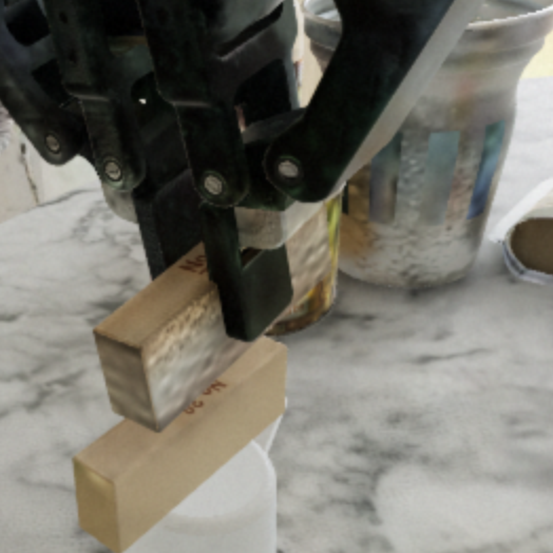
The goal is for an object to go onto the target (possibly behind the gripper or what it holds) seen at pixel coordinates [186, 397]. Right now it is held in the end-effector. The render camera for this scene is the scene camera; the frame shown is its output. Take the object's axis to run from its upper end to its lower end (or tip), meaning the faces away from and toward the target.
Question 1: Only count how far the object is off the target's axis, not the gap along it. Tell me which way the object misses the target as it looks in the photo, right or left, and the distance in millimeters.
Right, 11 millimeters

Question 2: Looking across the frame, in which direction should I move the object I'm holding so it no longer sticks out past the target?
To the left.

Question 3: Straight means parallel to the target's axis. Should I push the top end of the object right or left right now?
Right

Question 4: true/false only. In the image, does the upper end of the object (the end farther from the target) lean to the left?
true

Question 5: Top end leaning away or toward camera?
toward

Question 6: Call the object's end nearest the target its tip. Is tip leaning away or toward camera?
away

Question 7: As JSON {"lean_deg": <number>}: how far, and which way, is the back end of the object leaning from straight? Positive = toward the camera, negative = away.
{"lean_deg": 2}

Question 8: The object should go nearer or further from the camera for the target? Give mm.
Further, 2 mm.
